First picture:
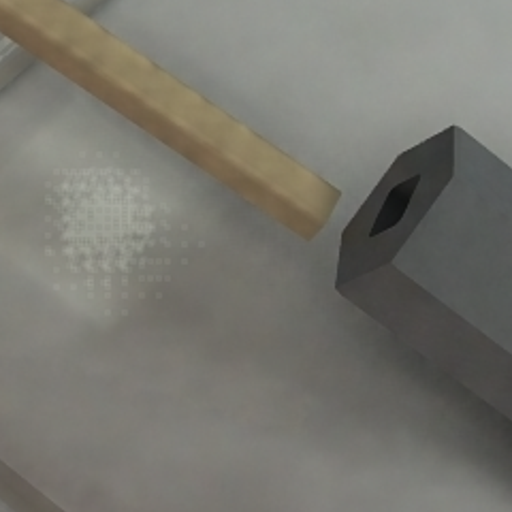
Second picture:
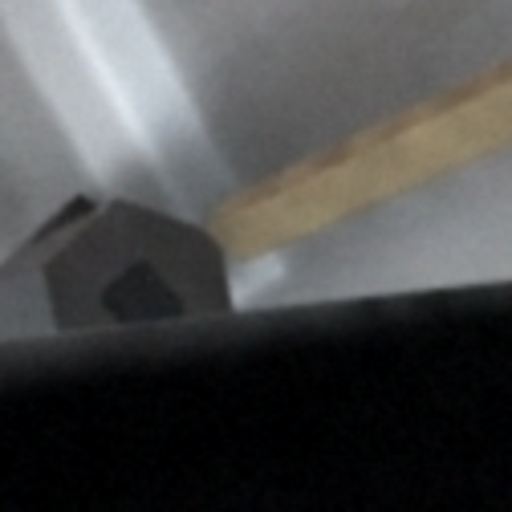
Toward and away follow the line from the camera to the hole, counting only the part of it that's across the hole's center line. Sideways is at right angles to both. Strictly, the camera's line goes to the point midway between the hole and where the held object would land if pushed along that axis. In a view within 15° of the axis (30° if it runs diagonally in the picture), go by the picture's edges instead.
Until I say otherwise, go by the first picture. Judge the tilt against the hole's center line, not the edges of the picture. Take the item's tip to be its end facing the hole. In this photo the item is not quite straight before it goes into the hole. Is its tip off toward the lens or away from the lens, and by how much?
Toward the lens, 9°
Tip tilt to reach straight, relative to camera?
9° away from the camera.
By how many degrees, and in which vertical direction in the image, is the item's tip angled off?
3° up
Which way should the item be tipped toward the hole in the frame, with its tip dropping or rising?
dropping
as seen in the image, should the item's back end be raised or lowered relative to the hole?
it should be raised.
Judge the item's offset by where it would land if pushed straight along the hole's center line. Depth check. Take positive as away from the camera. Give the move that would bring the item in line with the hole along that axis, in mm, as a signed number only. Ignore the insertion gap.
-8.0
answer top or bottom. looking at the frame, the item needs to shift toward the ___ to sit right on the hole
top
